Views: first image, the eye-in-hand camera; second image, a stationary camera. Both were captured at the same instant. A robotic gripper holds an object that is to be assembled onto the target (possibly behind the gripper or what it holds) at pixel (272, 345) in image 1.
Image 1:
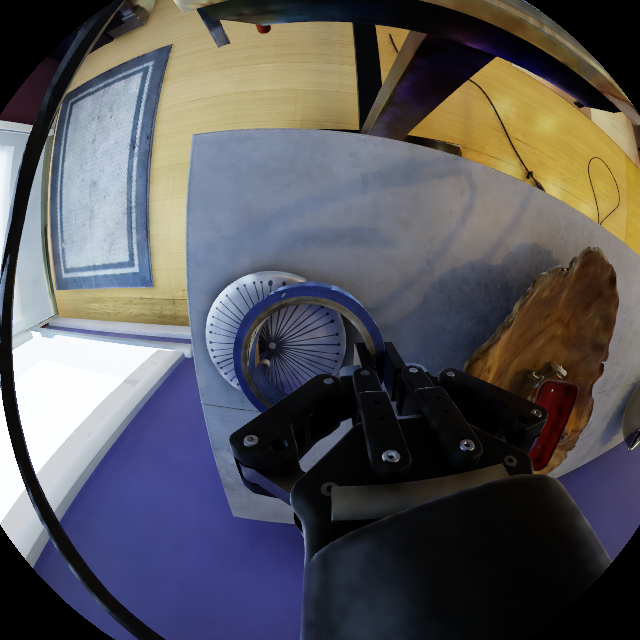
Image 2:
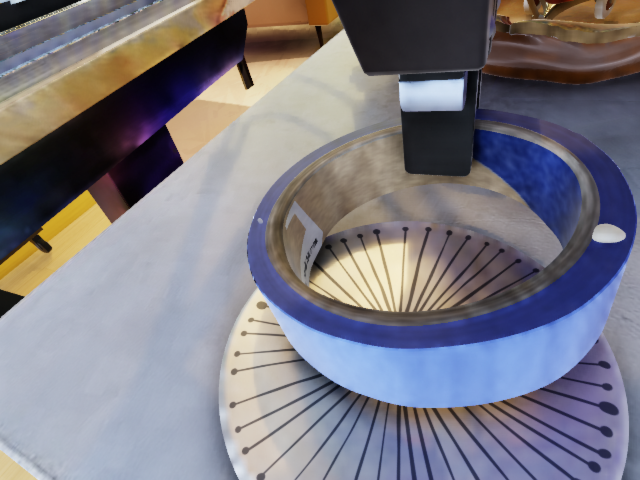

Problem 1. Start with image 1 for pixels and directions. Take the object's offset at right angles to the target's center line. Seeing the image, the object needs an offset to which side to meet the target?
The left
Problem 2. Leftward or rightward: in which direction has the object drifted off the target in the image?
Rightward
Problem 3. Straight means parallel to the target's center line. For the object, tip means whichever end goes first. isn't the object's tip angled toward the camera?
no
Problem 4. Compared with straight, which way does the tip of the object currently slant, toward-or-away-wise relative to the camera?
Away from the camera
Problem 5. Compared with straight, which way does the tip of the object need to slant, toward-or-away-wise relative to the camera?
Toward the camera
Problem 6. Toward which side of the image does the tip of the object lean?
Right
